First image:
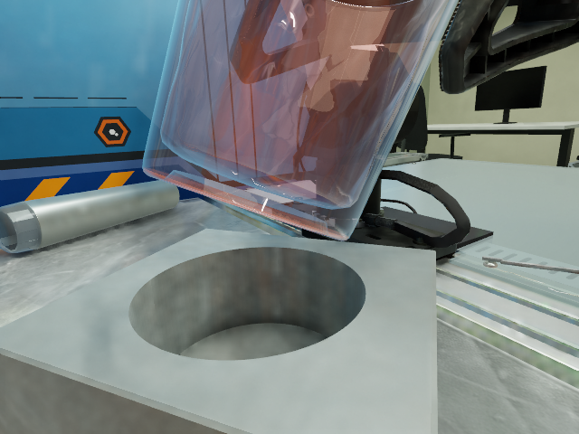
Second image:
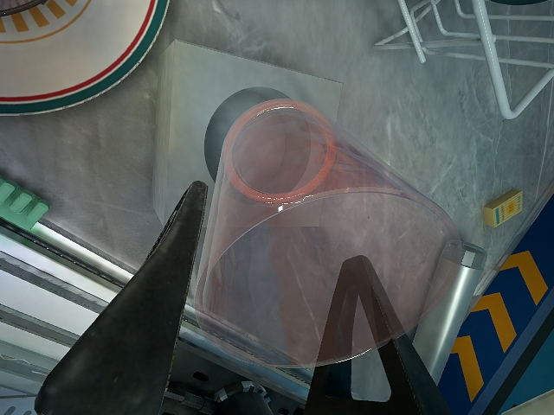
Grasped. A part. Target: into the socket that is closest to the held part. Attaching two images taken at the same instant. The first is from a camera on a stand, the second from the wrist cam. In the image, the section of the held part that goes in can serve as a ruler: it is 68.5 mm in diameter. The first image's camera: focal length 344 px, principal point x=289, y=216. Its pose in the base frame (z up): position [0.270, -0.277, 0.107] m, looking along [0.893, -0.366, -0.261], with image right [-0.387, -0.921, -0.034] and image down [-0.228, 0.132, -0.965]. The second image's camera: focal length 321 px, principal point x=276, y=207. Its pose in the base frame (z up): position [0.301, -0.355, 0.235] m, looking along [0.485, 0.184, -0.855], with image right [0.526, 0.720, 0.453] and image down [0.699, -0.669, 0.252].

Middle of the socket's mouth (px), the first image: x=251, y=285
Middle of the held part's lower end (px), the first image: x=247, y=209
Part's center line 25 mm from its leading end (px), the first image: x=275, y=129
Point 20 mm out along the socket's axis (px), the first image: x=246, y=223
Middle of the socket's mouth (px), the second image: x=261, y=148
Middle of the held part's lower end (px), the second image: x=280, y=154
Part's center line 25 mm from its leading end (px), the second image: x=288, y=179
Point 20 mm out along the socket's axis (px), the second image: x=277, y=152
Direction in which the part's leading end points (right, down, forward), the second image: [-0.16, -0.59, 0.79]
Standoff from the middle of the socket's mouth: 2.41 cm
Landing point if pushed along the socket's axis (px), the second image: x=261, y=150
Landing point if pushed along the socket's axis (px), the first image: x=252, y=284
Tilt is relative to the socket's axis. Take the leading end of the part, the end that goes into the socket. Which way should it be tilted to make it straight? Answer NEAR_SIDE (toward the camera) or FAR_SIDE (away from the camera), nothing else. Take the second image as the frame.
NEAR_SIDE
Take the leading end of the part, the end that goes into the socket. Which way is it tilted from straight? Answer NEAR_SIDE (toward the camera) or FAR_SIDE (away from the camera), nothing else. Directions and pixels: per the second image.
FAR_SIDE
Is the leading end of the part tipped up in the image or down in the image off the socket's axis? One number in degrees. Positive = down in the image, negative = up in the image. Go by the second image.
-24
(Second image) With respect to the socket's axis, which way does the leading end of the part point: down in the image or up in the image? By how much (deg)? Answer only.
Up, 24°
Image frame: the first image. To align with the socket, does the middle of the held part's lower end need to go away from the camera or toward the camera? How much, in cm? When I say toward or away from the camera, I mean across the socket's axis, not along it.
Toward, 0.09 cm
